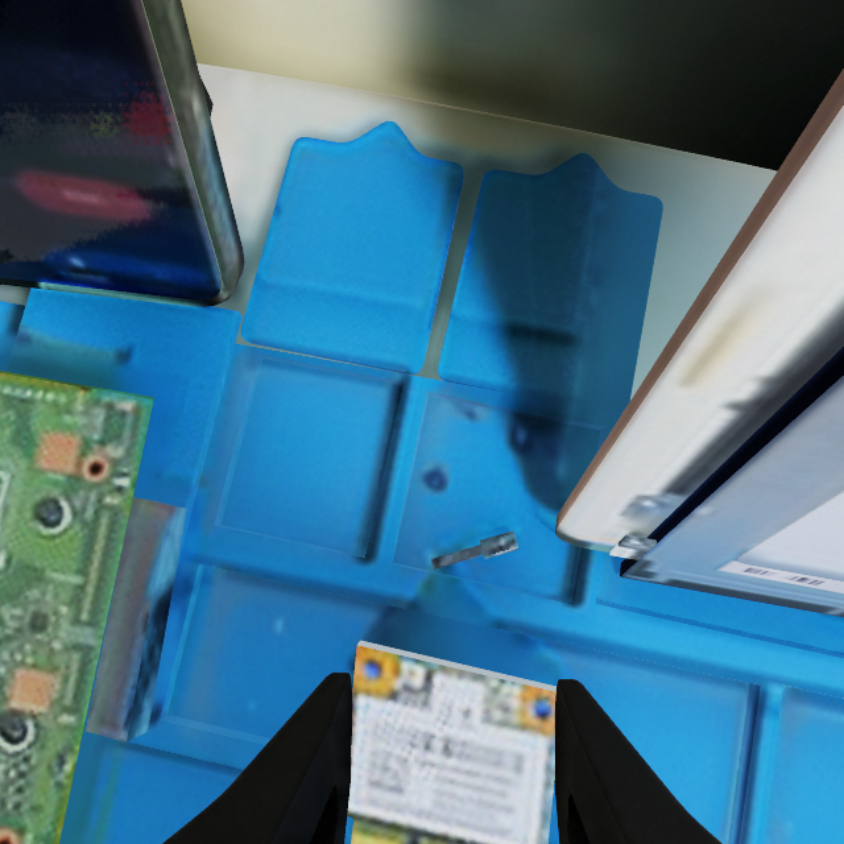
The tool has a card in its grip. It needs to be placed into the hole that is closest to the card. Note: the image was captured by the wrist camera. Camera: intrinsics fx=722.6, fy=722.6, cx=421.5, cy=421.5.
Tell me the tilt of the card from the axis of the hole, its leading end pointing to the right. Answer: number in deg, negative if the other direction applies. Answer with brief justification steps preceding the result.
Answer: Leading end at (447, 757)
10 mm back along its center line: (446, 784)
If it were straight, that would be at (446, 778)
The difference has a component of 0.0 px to the left
At about 7.29 px/mm, that's 0.0 / 7.29 = 0.0 mm
Its rear end leans asin(0.0 / 10) = 0° that way
Answer: 0
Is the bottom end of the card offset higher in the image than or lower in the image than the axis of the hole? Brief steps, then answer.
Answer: Leading end at (447, 757), hole at (455, 703)
Gap along the axis ≈ 27.0 mm
Pushed straight in, it lands at (450, 714)
Its miss has a component of 11.2 px toward the bottom of the picture
Scale that way ≈ 5.59 px/mm
Offset = 11.2 / 5.59 = 2.0 mm
Answer: Lower
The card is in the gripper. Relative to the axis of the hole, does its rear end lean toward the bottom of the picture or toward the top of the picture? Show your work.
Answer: Leading end at (447, 757)
10 mm back along its center line: (446, 784)
If it were straight, that would be at (446, 778)
The difference has a component of 5.4 px toward the bottom of the picture
At about 7.77 px/mm, that's 5.4 / 7.77 = 0.7 mm
Its rear end leans asin(0.7 / 10) = 4° that way, so its leading end points toward the top of the picture
Answer: Down
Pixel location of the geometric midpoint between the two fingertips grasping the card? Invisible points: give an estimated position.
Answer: (452, 708)
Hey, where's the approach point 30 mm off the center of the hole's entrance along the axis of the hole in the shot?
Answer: (452, 748)
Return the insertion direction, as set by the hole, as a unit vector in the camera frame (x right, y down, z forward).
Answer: [0.06, 0.16, 0.99]
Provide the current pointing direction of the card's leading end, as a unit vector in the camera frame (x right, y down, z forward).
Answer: [0.06, 0.09, 0.99]
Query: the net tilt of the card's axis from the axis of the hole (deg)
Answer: 4
